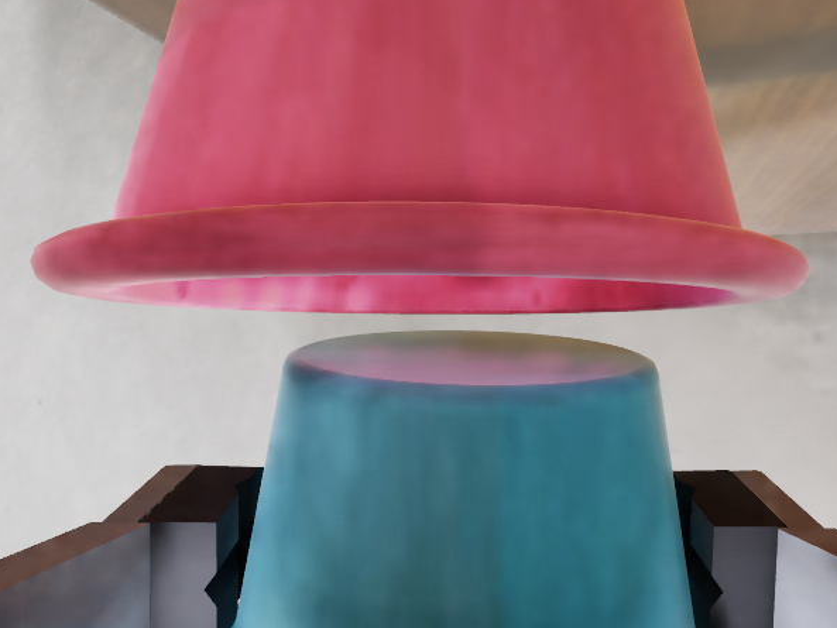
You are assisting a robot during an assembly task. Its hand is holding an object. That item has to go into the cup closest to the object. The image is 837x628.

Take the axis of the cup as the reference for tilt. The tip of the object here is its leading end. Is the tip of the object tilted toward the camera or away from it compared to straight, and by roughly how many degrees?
Toward the camera, 6°
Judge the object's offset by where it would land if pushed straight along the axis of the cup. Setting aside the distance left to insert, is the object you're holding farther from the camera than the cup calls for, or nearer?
Farther
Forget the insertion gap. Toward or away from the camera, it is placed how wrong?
Too far away from the camera
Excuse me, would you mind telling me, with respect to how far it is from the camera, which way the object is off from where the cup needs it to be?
Too far from the camera
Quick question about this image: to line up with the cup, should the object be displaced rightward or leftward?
It should be displaced leftward.
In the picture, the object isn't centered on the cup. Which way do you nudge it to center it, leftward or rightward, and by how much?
Leftward, 4.5 mm
